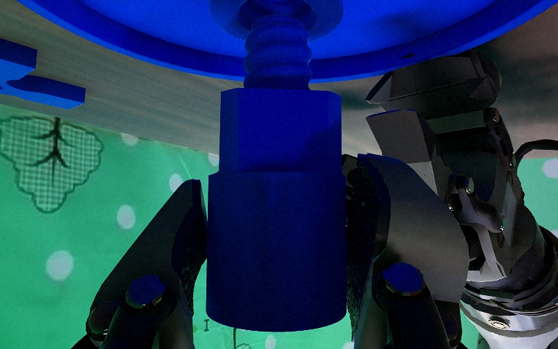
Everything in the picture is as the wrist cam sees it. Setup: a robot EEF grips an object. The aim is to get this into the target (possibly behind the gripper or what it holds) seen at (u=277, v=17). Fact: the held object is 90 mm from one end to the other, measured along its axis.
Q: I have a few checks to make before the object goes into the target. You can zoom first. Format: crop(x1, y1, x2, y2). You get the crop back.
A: crop(140, 0, 470, 330)
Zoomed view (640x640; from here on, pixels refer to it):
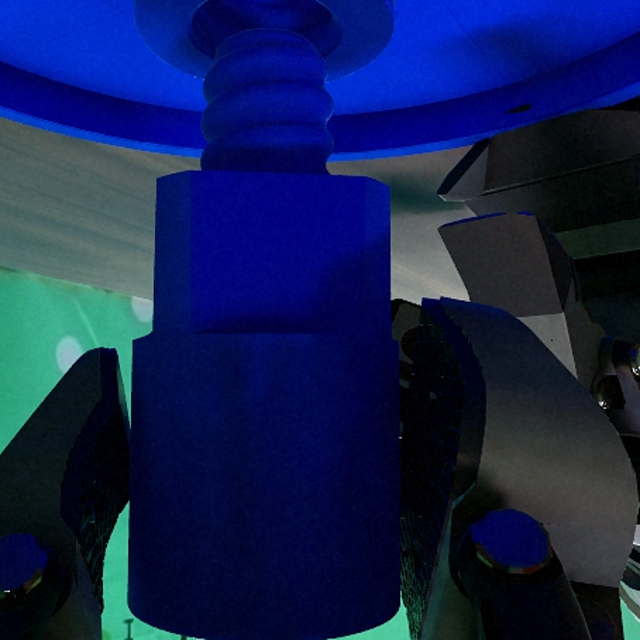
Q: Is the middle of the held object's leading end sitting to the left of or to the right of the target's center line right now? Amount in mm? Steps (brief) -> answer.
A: Leading end at [267, 50], target at [265, 34]
Gap along the axis ≈ 3.2 mm
Pushed straight in, it lands at [268, 33]
Its miss has a component of 2.4 px to the right
Scale that way ≈ 5.91 px/mm
Offset = 2.4 / 5.91 = 0.4 mm
Answer: 0.4 mm right
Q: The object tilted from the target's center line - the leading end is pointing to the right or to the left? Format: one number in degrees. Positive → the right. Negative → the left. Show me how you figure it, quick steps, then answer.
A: Leading end at [267, 50]
50 mm back along its center line: [265, 347]
If it were straight, that would be at [258, 345]
The difference has a component of 6.5 px to the right
At about 6.16 px/mm, that's 6.5 / 6.16 = 1.1 mm
Its back end leans asin(1.1 / 50) = 1° that way, so its leading end points to the left
Answer: -1
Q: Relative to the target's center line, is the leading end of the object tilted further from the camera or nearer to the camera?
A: nearer
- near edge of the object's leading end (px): [268, 25]
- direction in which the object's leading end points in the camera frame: [0.01, -1.00, 0.07]
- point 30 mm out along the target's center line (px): [260, 206]
